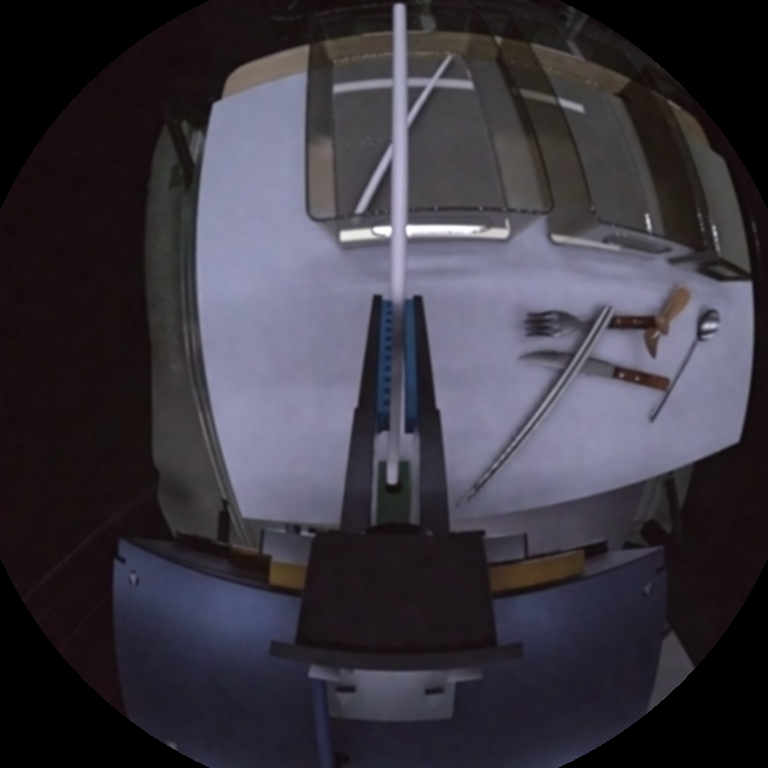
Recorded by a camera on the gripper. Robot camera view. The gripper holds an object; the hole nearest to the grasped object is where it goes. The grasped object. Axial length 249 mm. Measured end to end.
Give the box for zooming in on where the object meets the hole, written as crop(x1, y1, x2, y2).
crop(330, 430, 430, 530)
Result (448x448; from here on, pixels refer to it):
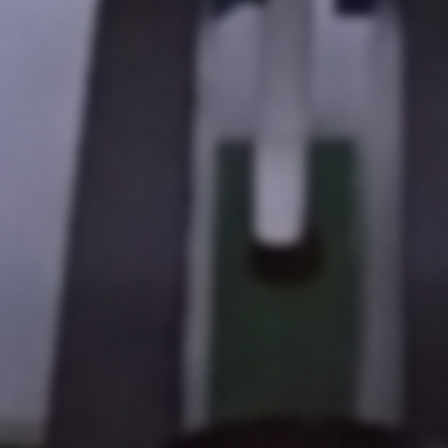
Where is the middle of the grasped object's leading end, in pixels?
[278, 226]
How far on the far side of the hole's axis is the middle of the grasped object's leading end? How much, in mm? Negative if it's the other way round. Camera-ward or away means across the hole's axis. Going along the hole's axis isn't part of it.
-5.0
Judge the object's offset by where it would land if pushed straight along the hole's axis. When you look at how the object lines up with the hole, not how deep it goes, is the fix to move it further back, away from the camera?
Yes
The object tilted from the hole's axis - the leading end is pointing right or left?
left
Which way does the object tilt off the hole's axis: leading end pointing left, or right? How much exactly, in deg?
4.3° left
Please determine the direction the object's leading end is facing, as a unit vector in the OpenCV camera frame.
[0.00, 0.79, 0.62]
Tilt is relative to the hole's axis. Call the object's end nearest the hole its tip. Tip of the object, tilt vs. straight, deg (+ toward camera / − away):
-2.8°
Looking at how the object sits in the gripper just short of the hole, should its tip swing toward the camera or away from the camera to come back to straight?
Its tip should swing 2.8° toward the camera.
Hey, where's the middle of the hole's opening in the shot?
[286, 253]
